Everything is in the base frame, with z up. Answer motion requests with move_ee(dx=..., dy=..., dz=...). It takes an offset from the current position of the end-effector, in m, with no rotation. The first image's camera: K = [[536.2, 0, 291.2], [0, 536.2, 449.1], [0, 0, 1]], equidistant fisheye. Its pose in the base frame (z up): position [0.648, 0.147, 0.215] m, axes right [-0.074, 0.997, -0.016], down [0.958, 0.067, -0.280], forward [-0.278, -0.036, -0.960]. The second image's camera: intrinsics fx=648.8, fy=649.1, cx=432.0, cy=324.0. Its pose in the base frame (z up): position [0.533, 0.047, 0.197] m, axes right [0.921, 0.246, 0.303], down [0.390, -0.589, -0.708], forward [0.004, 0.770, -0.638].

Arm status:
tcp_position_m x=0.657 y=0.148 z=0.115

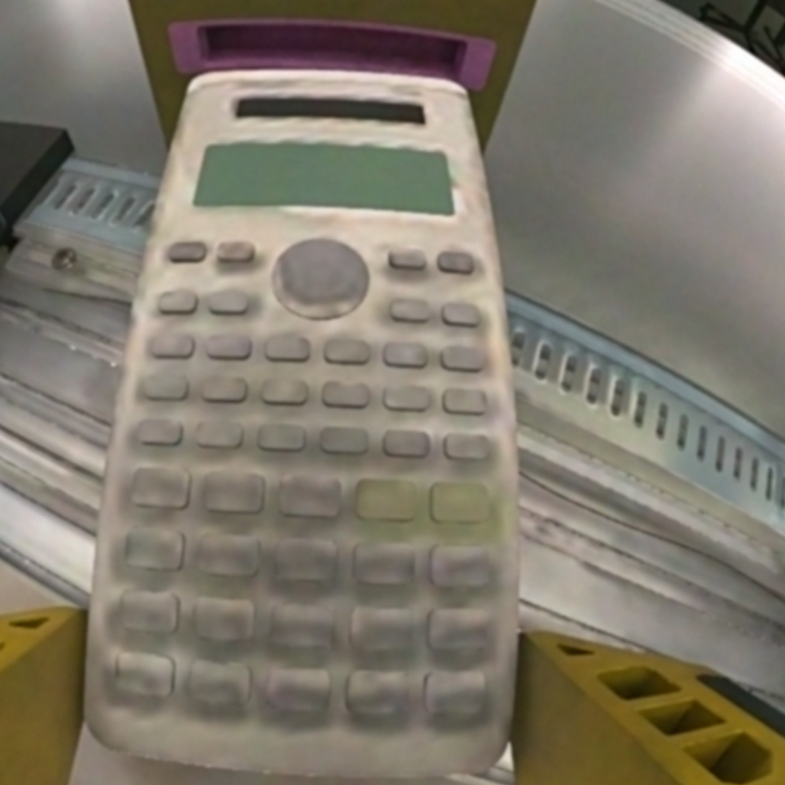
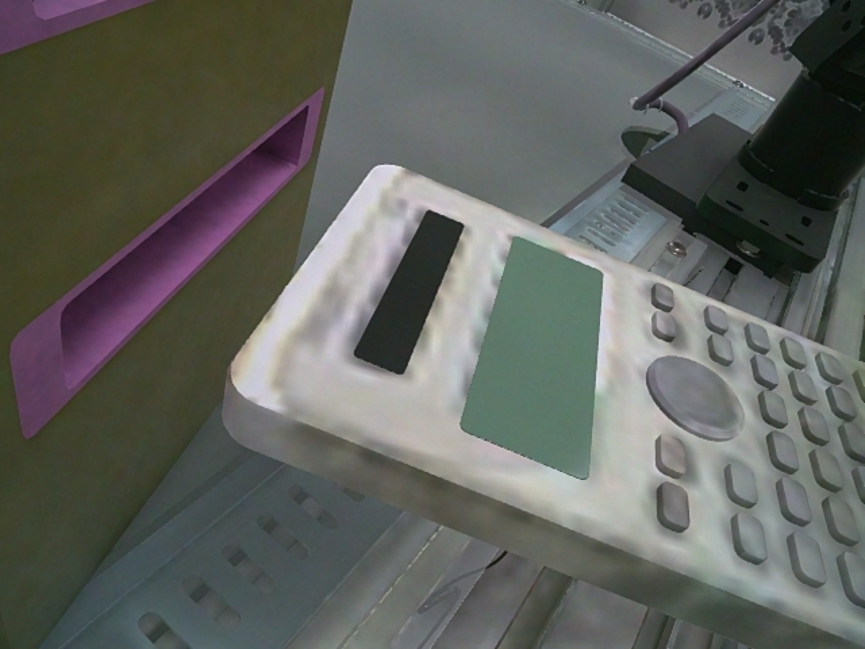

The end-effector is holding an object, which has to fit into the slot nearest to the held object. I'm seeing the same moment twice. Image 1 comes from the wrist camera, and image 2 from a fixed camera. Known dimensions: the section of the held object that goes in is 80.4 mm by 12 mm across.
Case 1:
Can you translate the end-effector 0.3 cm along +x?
move_ee(dx=0.003, dy=0.000, dz=0.000)
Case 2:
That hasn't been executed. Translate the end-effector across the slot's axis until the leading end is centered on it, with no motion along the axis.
move_ee(dx=0.000, dy=0.000, dz=0.002)
